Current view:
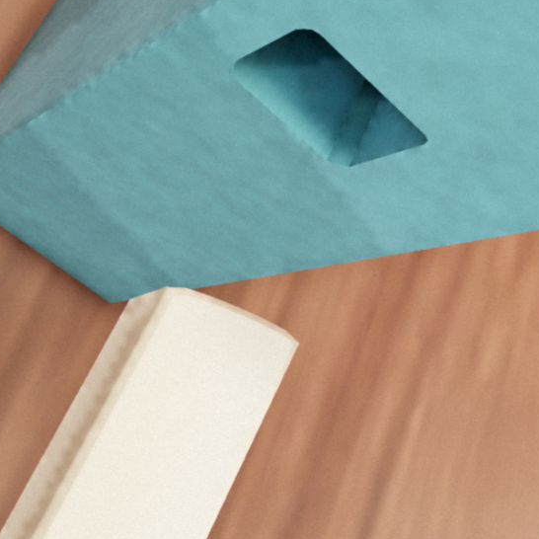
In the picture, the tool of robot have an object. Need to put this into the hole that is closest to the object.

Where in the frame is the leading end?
(221, 306)

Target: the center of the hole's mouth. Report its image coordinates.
(324, 103)

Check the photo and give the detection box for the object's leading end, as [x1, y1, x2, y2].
[143, 258, 305, 348]

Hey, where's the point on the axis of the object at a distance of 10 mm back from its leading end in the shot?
(134, 482)

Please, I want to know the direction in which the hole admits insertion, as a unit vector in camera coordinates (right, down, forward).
[0.42, -0.82, 0.39]

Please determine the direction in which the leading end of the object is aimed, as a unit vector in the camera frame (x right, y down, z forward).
[0.43, -0.82, 0.37]

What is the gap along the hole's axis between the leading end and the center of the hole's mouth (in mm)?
9.9 mm

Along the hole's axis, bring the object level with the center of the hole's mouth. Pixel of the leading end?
(293, 158)

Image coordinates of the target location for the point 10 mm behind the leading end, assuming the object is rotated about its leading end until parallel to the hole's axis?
(135, 482)

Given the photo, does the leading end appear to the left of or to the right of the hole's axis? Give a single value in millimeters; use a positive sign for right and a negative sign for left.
-0.2

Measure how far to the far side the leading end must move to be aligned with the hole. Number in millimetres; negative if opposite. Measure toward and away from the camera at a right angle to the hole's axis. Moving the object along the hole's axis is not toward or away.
-6.0

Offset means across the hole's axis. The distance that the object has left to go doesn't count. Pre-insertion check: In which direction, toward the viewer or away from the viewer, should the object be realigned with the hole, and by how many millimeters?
Toward the viewer, 6.0 mm

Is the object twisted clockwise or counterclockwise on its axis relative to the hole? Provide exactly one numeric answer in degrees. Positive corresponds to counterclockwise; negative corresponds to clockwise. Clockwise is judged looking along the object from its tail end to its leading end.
7

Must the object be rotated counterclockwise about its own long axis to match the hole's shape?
No

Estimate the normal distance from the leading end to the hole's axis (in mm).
6.0 mm
